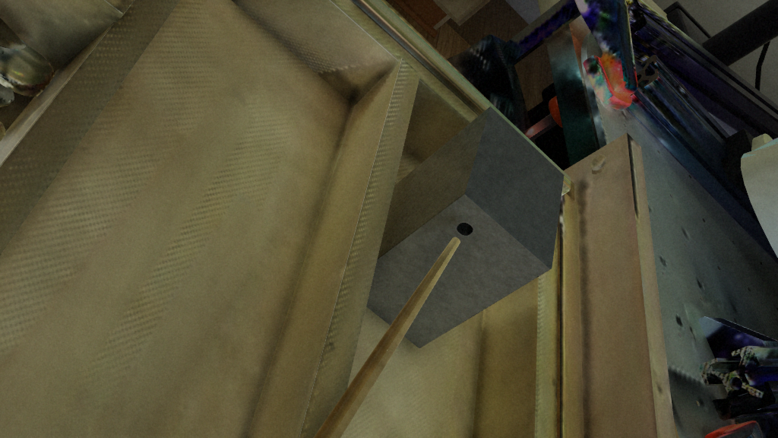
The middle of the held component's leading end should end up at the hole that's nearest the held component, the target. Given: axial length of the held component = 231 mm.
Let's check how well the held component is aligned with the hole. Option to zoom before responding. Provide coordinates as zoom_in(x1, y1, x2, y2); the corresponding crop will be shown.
zoom_in(380, 200, 490, 310)
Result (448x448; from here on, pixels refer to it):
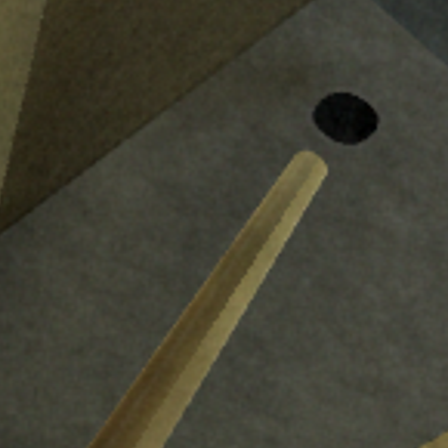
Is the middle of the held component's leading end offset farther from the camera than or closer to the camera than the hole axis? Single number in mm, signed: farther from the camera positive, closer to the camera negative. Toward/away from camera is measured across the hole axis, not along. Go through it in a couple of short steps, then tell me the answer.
Leading end at (310, 165), hole at (345, 118)
Gap along the axis ≈ 10.8 mm
Pushed straight in, it lands at (334, 81)
Its miss has a component of 32.6 px closer to the camera
Scale that way ≈ 9.41 px/mm
Offset = 32.6 / 9.41 = 3.5 mm
Final answer: -3.5
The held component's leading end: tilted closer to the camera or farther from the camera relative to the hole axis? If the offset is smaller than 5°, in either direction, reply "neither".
neither
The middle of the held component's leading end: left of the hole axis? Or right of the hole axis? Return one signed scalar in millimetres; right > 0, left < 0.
-1.7
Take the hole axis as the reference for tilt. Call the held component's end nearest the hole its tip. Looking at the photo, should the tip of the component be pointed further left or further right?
It should be pointed further left.
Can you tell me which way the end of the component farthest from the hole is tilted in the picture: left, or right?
Left
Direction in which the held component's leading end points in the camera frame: [0.46, -0.59, 0.67]
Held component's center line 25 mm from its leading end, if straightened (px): (248, 382)
